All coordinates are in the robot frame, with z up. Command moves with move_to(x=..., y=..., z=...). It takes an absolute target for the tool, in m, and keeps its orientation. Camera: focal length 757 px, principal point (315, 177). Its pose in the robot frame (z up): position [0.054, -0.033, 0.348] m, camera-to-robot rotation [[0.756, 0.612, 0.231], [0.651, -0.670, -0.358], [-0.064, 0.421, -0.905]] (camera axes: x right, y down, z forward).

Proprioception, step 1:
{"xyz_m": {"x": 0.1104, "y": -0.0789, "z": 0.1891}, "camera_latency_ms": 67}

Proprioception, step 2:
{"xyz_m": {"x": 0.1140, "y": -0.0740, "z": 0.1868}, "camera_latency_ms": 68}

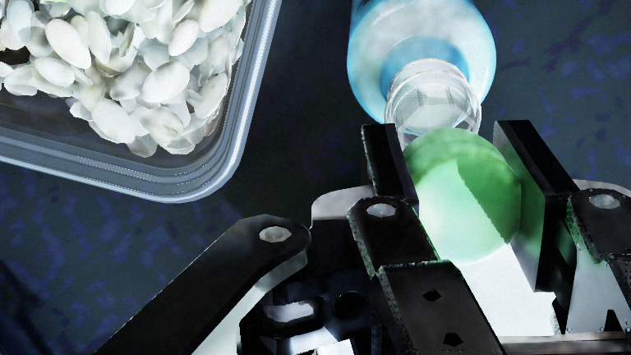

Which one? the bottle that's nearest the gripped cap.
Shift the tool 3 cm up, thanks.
move_to(x=0.1140, y=-0.0740, z=0.2168)

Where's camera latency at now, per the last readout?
68 ms

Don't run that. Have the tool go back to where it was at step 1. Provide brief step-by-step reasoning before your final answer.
Now at {"x": 0.1140, "y": -0.0740, "z": 0.1868}
Move by {"x": -0.0036, "y": -0.0049, "z": 0.0023}
x: 0.1140 - 0.0036 = 0.1104
y: -0.0740 - 0.0049 = -0.0789
z: 0.1868 + 0.0023 = 0.1891
So: move_to(x=0.1104, y=-0.0789, z=0.1891)

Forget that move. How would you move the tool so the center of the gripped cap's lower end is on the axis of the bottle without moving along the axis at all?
move_to(x=0.1123, y=-0.0728, z=0.1868)
